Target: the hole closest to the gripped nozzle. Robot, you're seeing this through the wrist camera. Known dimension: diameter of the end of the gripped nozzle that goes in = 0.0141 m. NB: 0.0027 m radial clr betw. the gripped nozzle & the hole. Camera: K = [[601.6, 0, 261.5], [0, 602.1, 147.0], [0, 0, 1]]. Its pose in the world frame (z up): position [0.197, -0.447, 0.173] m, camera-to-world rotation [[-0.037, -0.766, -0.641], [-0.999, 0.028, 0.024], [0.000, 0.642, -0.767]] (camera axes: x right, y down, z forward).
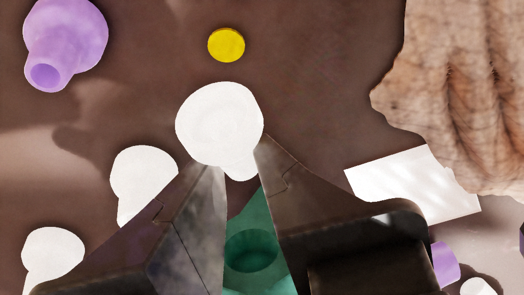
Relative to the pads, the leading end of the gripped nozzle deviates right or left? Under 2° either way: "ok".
right
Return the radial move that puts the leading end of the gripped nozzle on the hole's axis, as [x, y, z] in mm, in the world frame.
[-0.3, 2.7, 8.3]
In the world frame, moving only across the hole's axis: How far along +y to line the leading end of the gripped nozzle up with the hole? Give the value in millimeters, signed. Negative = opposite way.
2.7
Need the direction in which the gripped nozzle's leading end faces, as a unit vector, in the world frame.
[-0.93, -0.25, -0.26]
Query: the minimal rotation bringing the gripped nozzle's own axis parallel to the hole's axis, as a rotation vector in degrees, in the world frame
[-2, 15, -9]
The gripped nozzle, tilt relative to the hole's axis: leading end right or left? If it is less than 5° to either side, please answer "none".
right
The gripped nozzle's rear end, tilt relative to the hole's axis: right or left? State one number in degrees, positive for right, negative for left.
-11
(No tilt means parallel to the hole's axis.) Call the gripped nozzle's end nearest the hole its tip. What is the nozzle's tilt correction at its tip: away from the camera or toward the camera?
The tip needs 14° toward the camera.
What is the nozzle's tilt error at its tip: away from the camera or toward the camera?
The tip is off by 14° away from the camera.
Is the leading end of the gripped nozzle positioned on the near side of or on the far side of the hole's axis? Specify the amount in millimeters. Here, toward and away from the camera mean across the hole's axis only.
far side, 7.7 mm
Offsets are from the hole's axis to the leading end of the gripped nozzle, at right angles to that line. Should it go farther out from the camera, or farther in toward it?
Farther in toward the camera, 7.7 mm.
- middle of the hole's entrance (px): (250, 249)
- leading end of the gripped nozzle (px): (244, 165)
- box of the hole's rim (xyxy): [223, 228, 278, 272]
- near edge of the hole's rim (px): (255, 271)
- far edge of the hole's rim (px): (246, 229)
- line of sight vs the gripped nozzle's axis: 37°
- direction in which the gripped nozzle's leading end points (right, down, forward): [0.28, 0.54, 0.79]
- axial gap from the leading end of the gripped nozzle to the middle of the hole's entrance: 31.2 mm
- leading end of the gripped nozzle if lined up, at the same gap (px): (235, 184)
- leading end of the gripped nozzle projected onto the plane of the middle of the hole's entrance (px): (258, 231)
